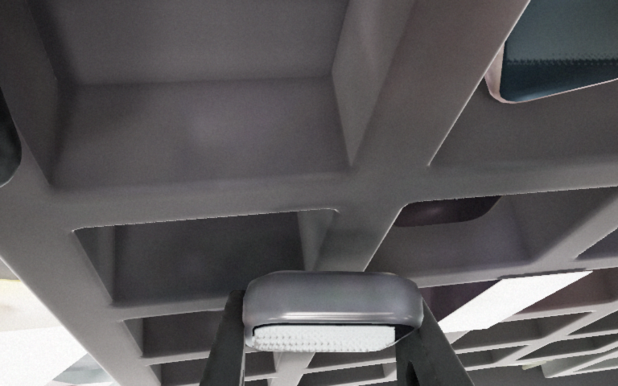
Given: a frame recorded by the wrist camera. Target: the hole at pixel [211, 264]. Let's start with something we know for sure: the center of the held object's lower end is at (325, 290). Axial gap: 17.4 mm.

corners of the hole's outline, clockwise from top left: (67, 230), (339, 209), (308, 287), (112, 307)
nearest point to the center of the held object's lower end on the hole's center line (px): (216, 328)
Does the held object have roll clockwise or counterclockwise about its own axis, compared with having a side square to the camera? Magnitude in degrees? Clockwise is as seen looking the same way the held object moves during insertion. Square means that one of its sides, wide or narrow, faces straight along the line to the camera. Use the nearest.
7° clockwise
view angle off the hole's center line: 70°
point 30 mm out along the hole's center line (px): (220, 378)
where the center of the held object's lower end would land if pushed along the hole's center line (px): (314, 221)
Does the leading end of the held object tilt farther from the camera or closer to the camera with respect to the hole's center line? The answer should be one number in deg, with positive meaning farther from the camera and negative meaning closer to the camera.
-4
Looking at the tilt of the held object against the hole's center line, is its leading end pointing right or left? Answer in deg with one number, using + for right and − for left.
8
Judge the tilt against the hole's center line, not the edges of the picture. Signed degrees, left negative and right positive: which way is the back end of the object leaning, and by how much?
-8°
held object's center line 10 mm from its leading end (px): (326, 334)
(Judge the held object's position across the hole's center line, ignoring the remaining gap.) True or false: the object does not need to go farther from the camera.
False
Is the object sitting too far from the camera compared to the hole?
No
